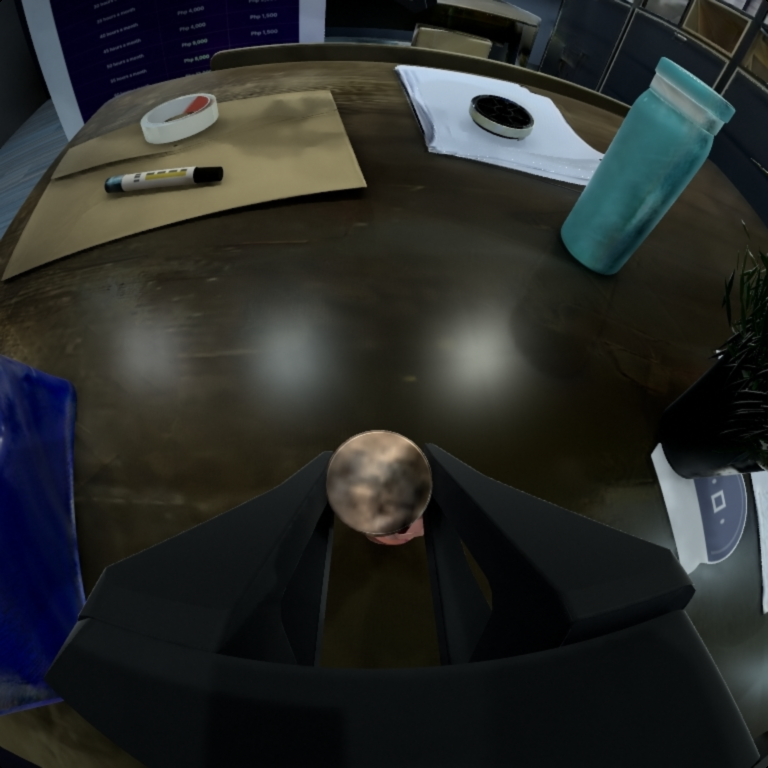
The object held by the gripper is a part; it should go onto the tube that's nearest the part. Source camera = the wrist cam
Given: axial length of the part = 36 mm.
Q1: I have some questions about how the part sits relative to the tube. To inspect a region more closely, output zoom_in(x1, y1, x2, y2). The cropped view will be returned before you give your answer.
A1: zoom_in(270, 400, 490, 620)
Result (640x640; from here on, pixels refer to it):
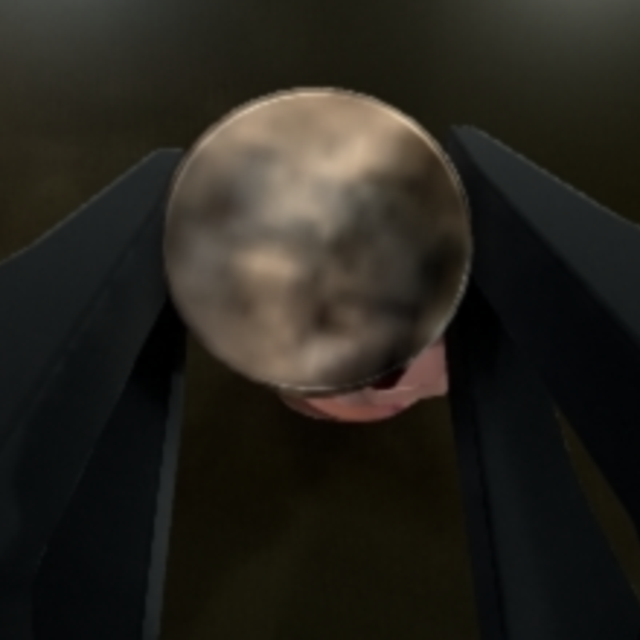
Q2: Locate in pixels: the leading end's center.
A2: [314, 286]
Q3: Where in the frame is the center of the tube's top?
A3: [397, 319]
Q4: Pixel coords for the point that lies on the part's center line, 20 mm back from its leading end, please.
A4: [315, 262]
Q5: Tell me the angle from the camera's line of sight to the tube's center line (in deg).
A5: 11 degrees
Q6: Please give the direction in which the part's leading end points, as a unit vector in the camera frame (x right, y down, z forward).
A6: [-0.02, 0.41, 0.91]
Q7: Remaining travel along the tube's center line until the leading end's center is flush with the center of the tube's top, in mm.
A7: Hard to tell when looking along the axis: roughly 0 to 14 mm. A look from the side would settle it.
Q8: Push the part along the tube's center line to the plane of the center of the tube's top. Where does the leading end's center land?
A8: [311, 289]
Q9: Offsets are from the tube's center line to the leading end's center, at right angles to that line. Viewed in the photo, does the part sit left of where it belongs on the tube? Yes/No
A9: Yes
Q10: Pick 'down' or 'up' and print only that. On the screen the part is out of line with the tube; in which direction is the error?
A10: up
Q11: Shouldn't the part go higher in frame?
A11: No
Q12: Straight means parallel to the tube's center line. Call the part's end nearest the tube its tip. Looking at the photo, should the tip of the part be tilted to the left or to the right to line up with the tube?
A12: To the left.
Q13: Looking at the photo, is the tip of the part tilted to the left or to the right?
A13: To the right.
